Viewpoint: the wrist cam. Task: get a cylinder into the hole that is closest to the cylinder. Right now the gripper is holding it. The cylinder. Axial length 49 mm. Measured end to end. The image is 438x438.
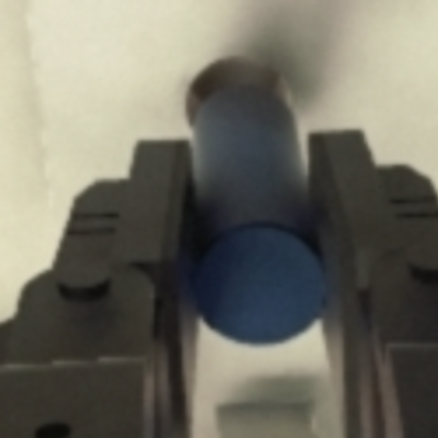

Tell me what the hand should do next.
Swing the cylinder's back end 11° away from the camera, pivoting on its leading end. Shift the cylinder 0.6 mm left and 1.9 mm towards the camera. Then push it straight in.
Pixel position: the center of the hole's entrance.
[238, 105]
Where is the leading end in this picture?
[245, 132]
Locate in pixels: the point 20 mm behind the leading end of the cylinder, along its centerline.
[250, 184]
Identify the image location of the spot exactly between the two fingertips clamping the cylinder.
[255, 229]
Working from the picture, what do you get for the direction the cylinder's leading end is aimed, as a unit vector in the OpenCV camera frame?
[0.00, -0.24, 0.97]
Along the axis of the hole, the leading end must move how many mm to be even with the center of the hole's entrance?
4.7 mm
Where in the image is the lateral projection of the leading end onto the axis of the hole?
[240, 121]
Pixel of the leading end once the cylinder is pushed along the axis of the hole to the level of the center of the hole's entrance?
[243, 116]
